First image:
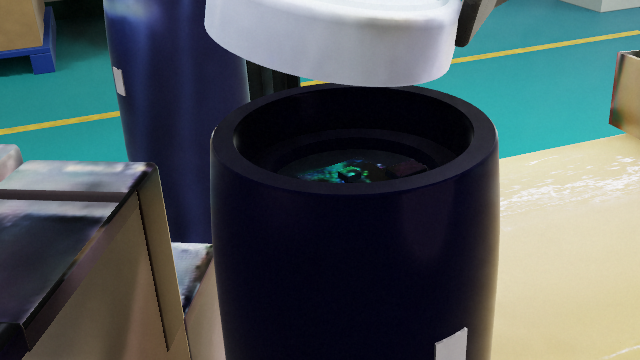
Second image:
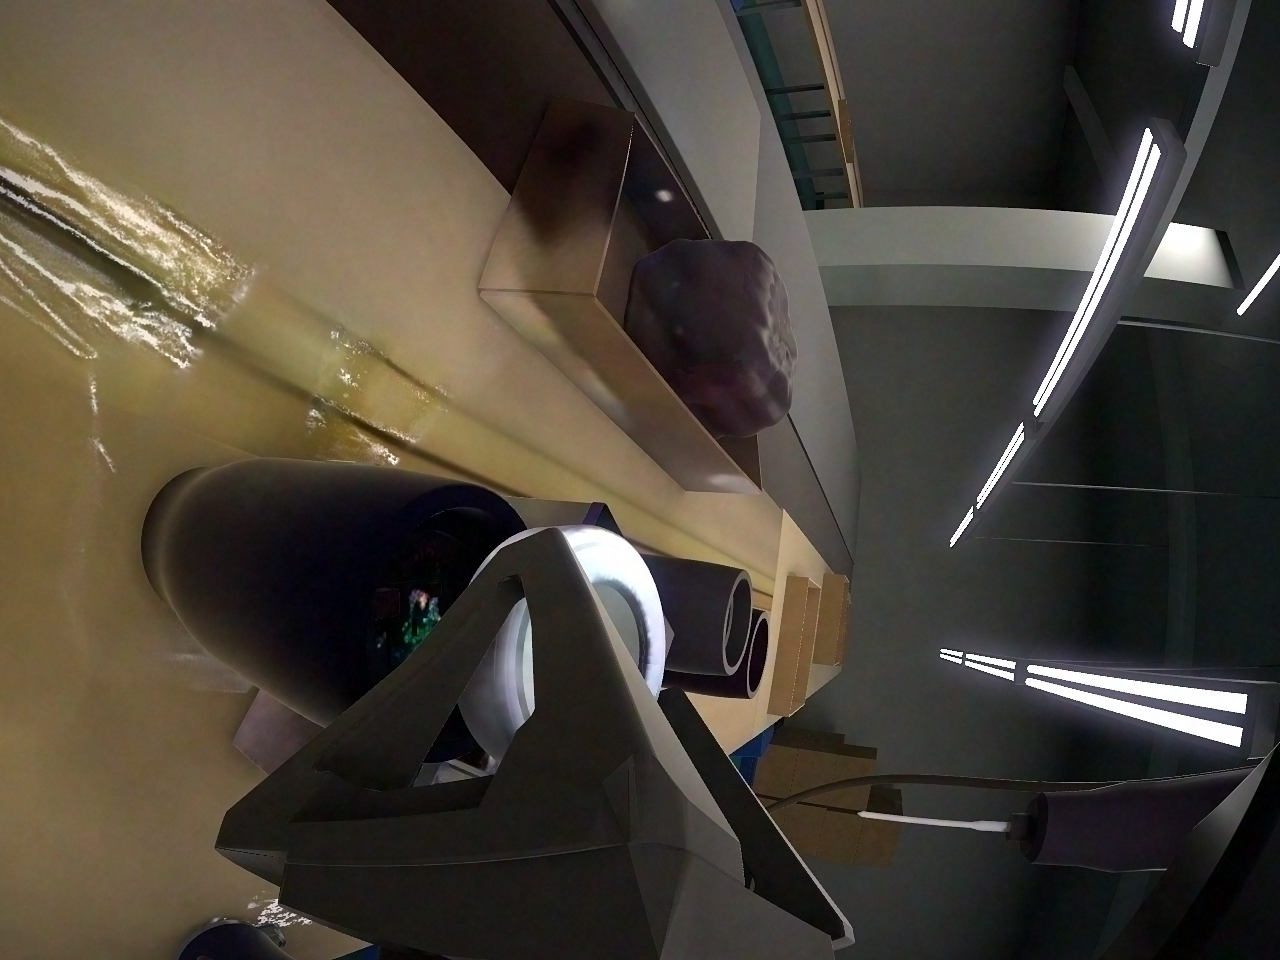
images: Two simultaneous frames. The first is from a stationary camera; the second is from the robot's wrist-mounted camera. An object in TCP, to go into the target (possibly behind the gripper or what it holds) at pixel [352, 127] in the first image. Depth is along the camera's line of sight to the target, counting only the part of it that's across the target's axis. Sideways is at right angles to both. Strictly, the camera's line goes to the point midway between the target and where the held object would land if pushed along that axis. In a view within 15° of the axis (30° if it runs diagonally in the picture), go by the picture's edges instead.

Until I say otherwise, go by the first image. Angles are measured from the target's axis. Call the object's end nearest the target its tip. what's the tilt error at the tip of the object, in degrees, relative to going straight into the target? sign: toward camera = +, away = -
-2.0°
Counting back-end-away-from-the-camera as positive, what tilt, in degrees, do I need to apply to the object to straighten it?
2.0 degrees
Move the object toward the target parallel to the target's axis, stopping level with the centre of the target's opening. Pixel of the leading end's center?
[332, 129]
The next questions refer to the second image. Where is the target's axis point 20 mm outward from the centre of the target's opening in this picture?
[523, 644]
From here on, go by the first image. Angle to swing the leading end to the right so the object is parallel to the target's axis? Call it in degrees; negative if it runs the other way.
11.6
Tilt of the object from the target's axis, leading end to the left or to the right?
left
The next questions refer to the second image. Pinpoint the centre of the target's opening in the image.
[461, 628]
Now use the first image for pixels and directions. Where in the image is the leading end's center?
[328, 37]
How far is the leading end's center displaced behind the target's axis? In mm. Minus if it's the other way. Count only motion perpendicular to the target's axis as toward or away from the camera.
-1.4
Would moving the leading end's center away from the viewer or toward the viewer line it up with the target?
away
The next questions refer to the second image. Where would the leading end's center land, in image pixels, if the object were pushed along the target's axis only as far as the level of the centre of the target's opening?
[475, 631]
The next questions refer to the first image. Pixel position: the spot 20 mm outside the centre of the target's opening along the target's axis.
[350, 52]
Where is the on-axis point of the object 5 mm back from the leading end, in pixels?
[332, 17]
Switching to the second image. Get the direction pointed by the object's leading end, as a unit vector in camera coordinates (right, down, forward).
[-0.83, 0.10, 0.55]
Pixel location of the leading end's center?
[551, 651]
